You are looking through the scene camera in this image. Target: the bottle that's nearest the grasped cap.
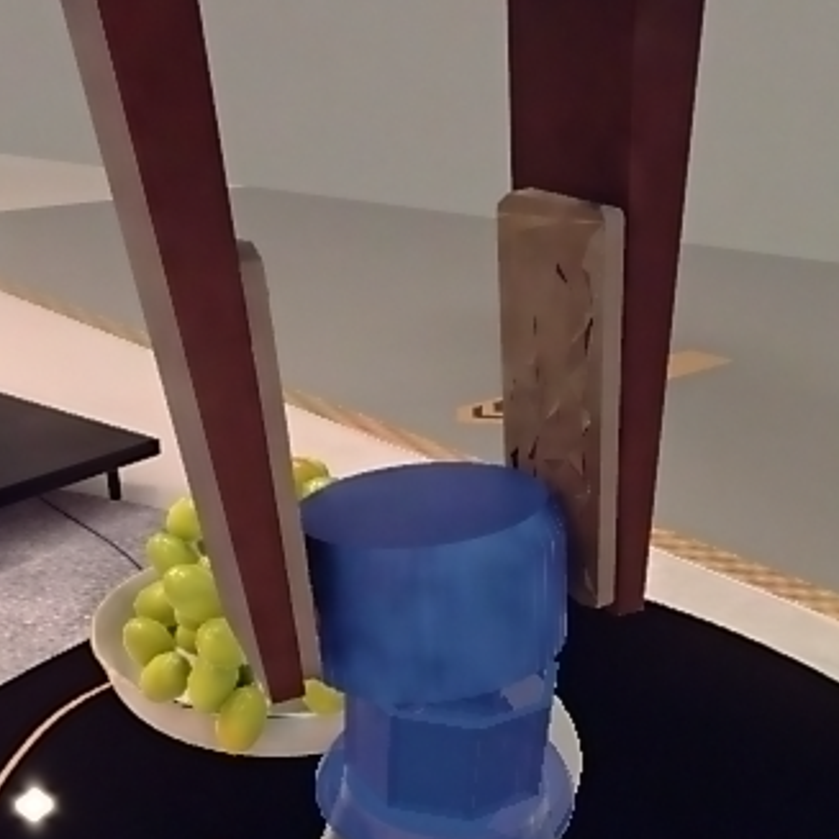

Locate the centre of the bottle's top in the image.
[454, 669]

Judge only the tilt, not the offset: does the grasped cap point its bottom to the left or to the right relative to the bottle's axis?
Right

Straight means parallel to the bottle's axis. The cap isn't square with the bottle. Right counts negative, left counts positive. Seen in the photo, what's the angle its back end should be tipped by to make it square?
-8.0°

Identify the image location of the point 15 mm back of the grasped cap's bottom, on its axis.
[420, 509]

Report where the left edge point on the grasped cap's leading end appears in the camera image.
[300, 643]

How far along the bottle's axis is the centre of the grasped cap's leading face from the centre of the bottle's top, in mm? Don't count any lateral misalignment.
3.6 mm

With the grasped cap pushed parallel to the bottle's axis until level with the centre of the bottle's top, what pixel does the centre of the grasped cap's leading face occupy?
[430, 663]

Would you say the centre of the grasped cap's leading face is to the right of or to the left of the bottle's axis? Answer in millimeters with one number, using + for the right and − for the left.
-2.8

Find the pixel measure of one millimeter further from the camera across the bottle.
4.4

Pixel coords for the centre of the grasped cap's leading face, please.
[432, 636]

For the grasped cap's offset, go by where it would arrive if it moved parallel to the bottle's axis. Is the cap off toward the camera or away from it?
away

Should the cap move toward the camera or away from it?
toward
